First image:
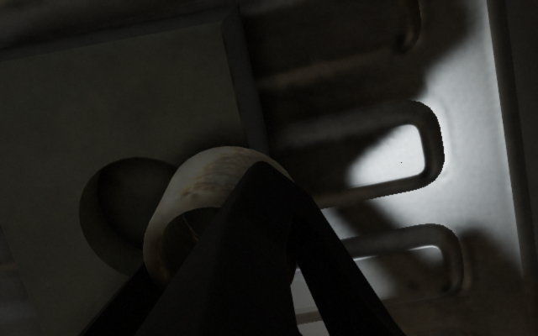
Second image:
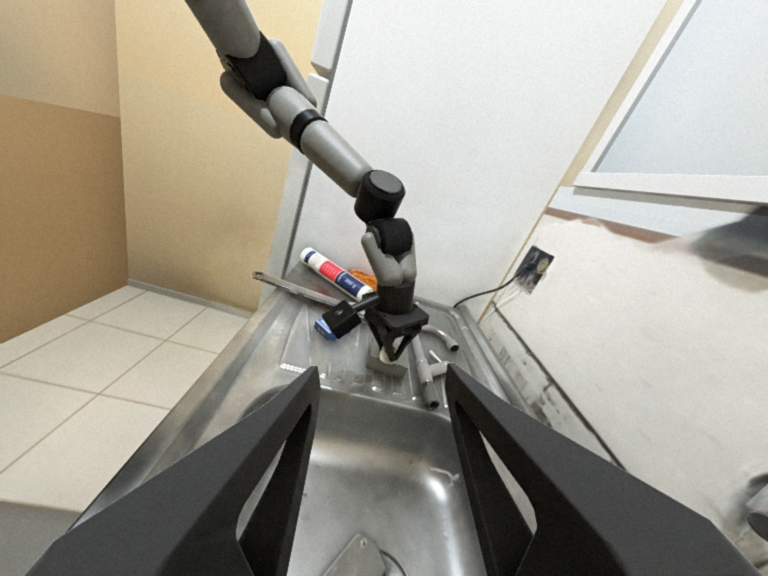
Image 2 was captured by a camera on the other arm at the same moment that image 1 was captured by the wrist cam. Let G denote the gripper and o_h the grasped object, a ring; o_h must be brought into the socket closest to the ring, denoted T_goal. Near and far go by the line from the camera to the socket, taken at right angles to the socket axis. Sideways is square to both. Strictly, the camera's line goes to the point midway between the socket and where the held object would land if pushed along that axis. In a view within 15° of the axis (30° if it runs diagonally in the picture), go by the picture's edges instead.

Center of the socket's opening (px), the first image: (146, 221)
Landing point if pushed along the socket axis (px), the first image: (235, 202)
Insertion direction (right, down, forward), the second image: [-0.33, 0.86, 0.39]
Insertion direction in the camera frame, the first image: [0.09, -0.38, 0.92]
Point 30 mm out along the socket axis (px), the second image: (392, 338)
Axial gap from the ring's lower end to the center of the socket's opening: 1.4 mm
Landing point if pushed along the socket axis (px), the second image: (387, 359)

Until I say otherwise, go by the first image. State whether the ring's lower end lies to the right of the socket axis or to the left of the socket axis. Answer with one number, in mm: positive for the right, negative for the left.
16.1

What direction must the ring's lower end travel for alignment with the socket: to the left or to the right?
Left
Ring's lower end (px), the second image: (387, 358)
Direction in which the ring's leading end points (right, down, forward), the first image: [0.11, -0.47, 0.88]

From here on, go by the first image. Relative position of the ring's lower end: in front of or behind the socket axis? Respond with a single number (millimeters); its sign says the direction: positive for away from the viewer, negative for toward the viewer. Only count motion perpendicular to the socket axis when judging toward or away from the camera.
-13.7

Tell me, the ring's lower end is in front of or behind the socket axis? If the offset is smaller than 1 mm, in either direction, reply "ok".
In front
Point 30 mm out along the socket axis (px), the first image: (101, 298)

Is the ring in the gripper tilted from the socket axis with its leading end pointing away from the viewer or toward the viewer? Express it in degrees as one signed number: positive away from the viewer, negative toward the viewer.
-5.9

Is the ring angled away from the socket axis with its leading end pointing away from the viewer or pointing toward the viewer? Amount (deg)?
5.9° toward
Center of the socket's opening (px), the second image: (386, 351)
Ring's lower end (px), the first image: (235, 205)

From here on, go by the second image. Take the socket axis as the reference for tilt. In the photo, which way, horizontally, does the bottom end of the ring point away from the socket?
Right

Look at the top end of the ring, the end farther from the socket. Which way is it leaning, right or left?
Left

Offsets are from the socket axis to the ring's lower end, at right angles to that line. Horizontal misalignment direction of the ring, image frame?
right

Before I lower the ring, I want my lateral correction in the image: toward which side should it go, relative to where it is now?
The left.
